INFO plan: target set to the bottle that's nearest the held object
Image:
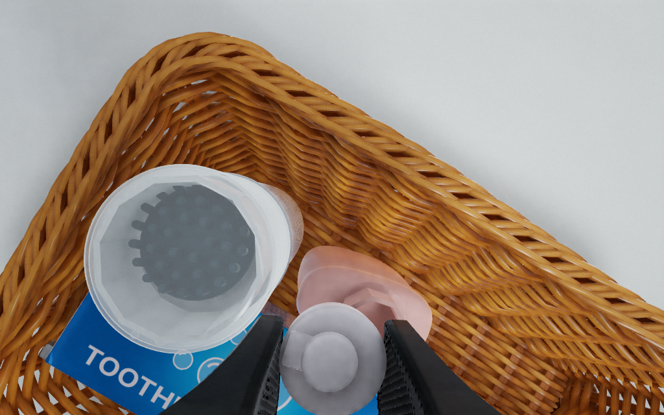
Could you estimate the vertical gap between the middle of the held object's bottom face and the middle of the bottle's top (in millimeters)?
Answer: 13.9 mm
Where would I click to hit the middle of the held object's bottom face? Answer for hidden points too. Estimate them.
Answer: [331, 350]
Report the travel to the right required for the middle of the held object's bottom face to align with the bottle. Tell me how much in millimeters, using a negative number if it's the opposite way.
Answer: 12.9
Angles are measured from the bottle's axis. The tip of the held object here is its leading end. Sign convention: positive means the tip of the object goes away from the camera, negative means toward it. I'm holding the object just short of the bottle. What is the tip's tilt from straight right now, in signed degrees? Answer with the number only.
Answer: 8
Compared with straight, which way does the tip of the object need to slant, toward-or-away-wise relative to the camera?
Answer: Toward the camera
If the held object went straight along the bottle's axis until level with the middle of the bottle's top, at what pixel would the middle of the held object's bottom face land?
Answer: [330, 335]
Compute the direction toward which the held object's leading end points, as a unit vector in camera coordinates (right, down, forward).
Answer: [-0.03, 0.14, 0.99]
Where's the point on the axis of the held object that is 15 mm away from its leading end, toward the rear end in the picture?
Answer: [333, 361]
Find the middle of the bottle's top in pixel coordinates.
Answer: [373, 330]
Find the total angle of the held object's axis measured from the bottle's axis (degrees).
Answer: 8°
